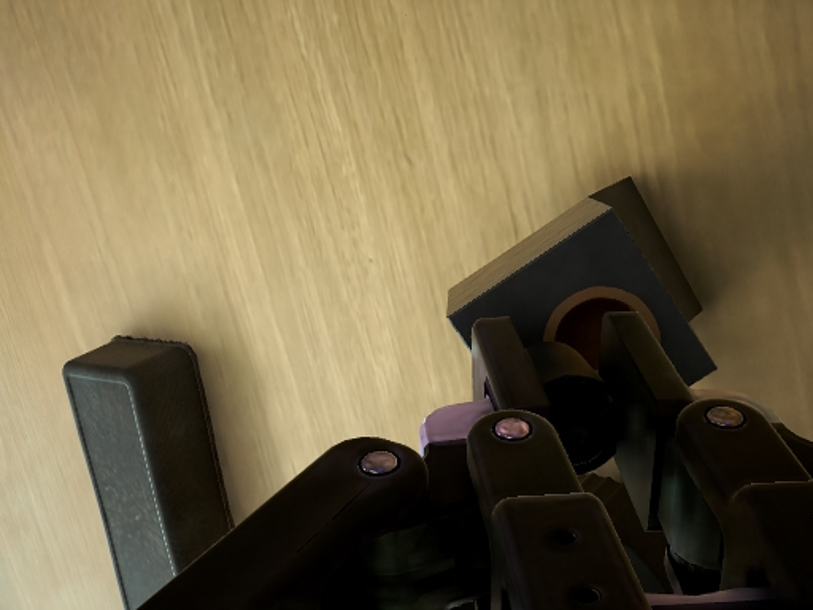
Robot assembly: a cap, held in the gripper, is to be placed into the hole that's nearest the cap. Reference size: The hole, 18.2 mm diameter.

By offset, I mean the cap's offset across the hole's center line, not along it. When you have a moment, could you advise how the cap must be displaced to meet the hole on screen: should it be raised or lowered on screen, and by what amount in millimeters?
Raised, 6 mm

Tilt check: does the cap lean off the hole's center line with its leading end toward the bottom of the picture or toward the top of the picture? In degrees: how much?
Up, 6.7°

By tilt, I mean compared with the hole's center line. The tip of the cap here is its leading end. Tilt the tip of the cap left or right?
Right

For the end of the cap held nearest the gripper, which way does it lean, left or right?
right

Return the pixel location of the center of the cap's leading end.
(547, 378)

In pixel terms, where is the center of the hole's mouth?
(601, 343)

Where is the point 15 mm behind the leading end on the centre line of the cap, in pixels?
(562, 409)

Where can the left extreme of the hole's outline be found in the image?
(553, 343)

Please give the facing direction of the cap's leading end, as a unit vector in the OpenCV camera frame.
[-0.04, -0.28, 0.96]

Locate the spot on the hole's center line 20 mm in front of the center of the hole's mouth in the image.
(618, 368)

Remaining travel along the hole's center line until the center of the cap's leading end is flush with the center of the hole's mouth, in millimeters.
Unclear when looking along the axis: probably 0 to 8 mm. A side view would help.
